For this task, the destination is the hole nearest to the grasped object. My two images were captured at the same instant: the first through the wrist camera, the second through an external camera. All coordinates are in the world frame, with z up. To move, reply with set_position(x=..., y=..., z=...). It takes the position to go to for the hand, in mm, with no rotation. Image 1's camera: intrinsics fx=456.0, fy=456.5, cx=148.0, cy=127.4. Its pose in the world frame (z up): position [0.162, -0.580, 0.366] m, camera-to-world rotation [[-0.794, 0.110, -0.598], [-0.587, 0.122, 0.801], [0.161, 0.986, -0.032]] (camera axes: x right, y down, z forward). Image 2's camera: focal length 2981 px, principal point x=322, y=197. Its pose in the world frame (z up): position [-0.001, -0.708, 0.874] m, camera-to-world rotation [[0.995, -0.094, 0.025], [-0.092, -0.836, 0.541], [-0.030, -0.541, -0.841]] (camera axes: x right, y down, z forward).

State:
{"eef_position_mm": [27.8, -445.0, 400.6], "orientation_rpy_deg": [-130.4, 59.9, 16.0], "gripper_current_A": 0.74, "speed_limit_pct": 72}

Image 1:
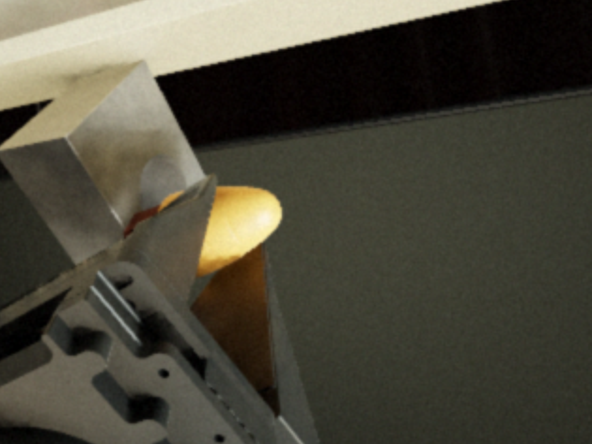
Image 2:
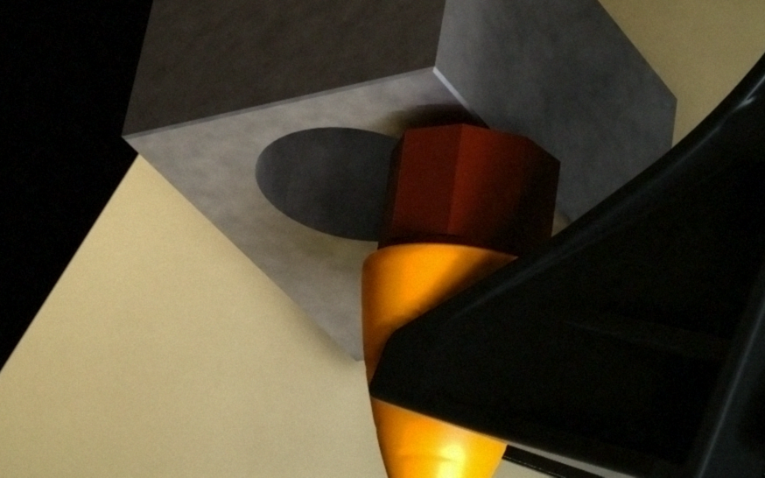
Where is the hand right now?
[27.8, -445.0, 400.6]
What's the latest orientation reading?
[-130.4, 59.9, 16.0]
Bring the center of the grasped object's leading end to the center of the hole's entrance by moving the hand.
set_position(x=5.9, y=-436.1, z=380.0)
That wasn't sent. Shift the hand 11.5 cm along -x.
set_position(x=-87.2, y=-445.0, z=400.6)
